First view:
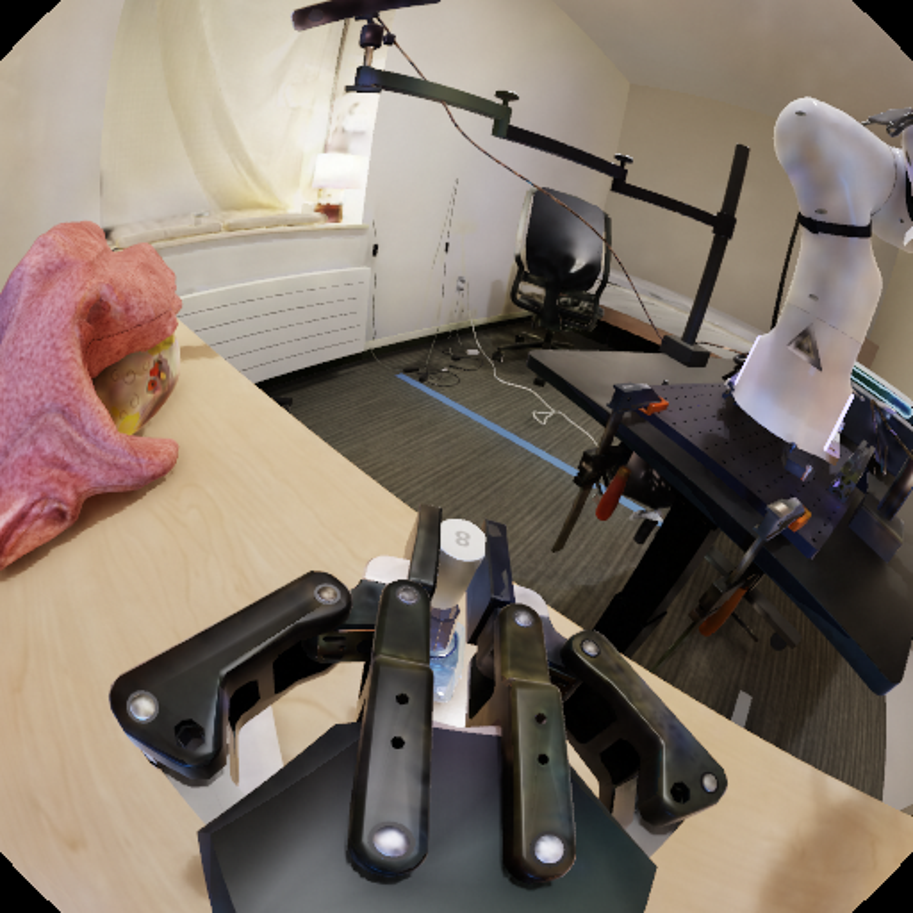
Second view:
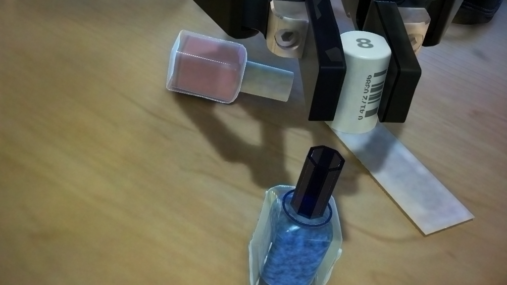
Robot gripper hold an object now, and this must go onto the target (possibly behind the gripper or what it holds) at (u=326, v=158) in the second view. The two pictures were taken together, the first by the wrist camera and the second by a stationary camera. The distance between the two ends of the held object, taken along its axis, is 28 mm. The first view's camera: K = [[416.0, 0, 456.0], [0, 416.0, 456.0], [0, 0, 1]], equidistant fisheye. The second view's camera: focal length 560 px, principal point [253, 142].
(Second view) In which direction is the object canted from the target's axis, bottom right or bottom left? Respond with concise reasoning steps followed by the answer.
Bottom at [349, 118]
20 mm back along its center line: [359, 65]
If it were straight, that would be at [369, 67]
The difference has a component of 9.6 px left
At about 3.3 px/mm, that's 9.6 / 3.3 = 2.9 mm
Its rear end leans asin(2.9 / 20) = 8° that way, so its bottom points right
So: right

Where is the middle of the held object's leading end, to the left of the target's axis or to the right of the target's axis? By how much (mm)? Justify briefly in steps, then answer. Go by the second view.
Bottom at [349, 118], target at [326, 158]
Gap along the axis ≈ 16.1 mm
Pushed straight on, it lands at [334, 154]
Its miss has a component of 6.5 px right
Scale that way ≈ 2.94 px/mm
Offset = 6.5 / 2.94 = 2.2 mm
So: 2.2 mm right

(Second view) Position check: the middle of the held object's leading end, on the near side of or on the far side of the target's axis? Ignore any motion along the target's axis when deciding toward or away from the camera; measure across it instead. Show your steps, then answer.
The second view: bottom at [349, 118], target at [326, 158]
The first view: bottom at [438, 587], target at [442, 608]
Let g be the gap along the axis, d the offset away from the second view's camera, and s the offset to the right in the second view
s ≈ 2.2 mm
In the second view it looks 14.9 mm out along the axis: 0.79 g + 0.61 d = 14.9
In the first view it looks 6.8 mm out along the axis: 0.57 g - 0.79 d + 0.23 s = 6.8
Solving: g = 16.1 mm, d = 3.6 mm
So: far side
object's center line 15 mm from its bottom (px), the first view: [451, 562]
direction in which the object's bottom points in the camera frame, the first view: [-0.30, 0.76, 0.58]
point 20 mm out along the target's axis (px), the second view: [344, 111]
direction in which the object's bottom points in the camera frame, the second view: [-0.06, 0.79, 0.61]
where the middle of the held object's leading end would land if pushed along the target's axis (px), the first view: [433, 612]
